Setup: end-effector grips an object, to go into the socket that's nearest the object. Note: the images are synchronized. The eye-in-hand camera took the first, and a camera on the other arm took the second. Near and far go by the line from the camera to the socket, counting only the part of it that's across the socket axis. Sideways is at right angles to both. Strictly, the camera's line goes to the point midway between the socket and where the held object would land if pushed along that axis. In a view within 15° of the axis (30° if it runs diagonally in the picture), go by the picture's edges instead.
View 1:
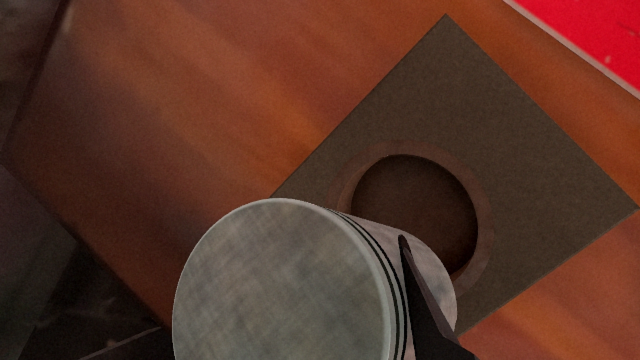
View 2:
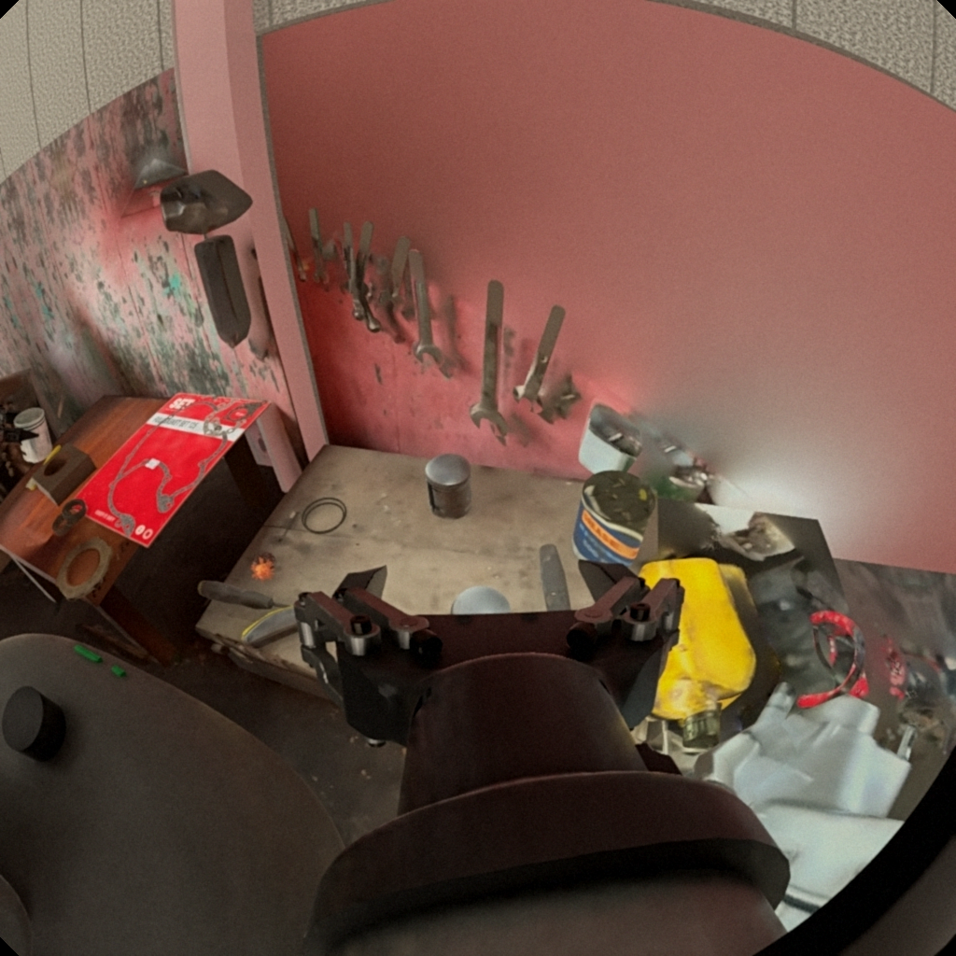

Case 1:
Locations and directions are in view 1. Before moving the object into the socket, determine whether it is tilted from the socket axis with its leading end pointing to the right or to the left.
right
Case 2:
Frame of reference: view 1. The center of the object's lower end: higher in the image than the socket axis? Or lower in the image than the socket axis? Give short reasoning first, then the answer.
Leading end at [373, 307], socket at [402, 226]
Gap along the axis ≈ 32.1 mm
Pushed straight in, it lands at [398, 278]
Its miss has a component of 52.9 px toward the bottom of the picture
Scale that way ≈ 2.45 px/mm
Offset = 52.9 / 2.45 = 21.6 mm
Final answer: lower
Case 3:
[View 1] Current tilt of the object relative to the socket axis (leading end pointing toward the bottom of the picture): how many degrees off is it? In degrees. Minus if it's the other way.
17
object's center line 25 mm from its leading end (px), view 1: [345, 311]
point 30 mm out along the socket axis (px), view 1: [380, 244]
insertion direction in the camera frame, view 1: [0.40, -0.13, 0.91]
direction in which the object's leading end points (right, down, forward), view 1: [0.43, 0.17, 0.89]
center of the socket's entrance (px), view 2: [56, 464]
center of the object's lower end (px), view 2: [38, 453]
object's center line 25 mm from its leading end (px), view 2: [34, 440]
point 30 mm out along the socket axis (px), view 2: [47, 450]
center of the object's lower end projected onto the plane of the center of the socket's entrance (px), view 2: [47, 467]
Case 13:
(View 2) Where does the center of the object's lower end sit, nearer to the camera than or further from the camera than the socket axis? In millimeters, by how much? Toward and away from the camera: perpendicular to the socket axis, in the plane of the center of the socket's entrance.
14.0 mm further
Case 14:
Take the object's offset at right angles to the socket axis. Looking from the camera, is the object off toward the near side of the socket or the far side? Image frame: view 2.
Far side
